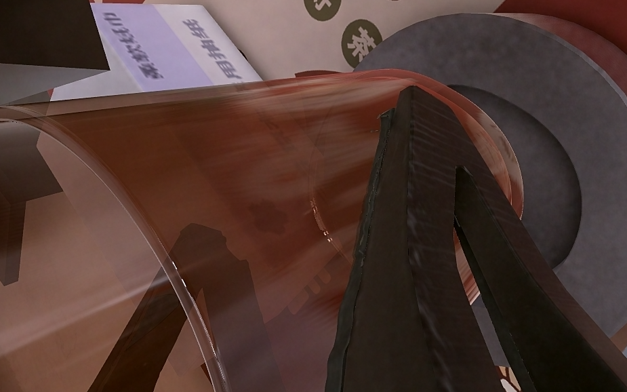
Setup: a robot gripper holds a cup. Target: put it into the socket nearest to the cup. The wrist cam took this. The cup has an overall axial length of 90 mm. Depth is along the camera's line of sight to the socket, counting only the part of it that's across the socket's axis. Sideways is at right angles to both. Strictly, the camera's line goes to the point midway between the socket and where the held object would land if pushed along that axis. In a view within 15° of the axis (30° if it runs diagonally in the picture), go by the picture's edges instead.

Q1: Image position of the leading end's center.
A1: [406, 189]
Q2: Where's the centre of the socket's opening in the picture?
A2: [462, 199]
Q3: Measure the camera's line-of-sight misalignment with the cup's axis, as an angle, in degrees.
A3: 34°
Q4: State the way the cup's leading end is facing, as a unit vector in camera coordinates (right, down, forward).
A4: [0.54, -0.19, 0.82]
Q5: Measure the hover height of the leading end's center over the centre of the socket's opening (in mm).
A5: 19.8 mm
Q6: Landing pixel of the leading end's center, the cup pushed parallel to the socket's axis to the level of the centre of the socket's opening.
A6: [440, 171]
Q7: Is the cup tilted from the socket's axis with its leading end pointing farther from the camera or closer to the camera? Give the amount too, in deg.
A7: farther, 1°
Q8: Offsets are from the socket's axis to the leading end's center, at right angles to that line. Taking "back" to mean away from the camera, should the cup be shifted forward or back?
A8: forward
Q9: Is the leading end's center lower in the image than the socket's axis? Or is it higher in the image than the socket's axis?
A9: higher
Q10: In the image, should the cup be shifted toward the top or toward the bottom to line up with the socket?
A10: Toward the bottom
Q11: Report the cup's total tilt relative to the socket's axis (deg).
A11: 1°
